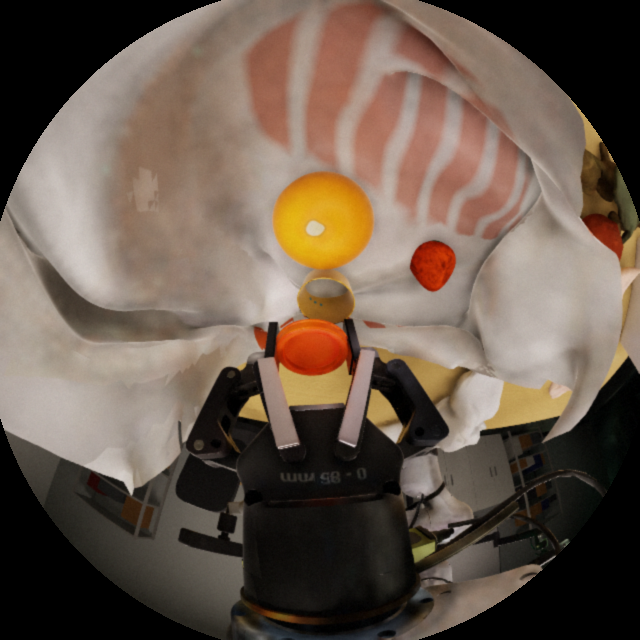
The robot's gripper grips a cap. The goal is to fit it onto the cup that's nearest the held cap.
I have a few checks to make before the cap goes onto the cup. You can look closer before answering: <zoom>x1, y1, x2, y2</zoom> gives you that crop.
<zoom>240, 240, 380, 380</zoom>
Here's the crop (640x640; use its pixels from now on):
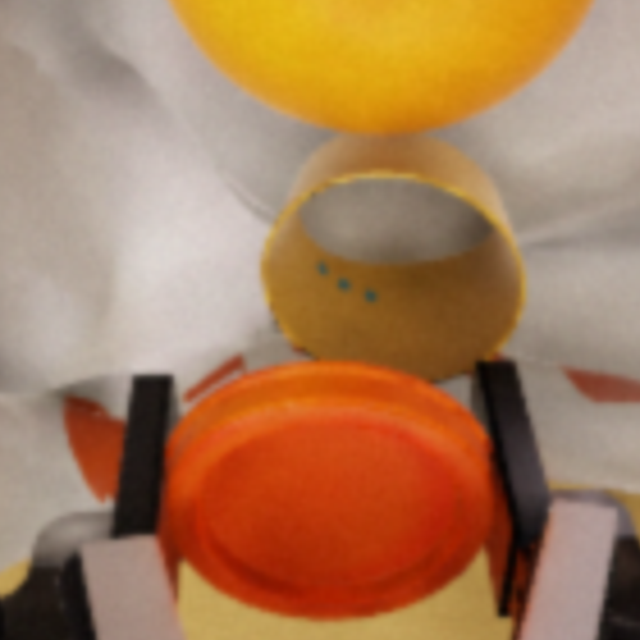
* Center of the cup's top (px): (393, 286)
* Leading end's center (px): (329, 486)
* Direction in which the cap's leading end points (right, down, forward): [-0.04, -0.62, 0.79]
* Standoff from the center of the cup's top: 34 mm
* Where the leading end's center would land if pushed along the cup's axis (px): (349, 352)
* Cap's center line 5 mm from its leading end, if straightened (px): (326, 509)
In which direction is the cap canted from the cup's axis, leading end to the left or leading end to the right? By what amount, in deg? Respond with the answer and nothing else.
7 degrees left
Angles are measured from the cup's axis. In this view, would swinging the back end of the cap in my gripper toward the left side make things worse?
No
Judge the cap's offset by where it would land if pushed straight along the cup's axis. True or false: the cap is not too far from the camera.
False
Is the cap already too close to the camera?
No
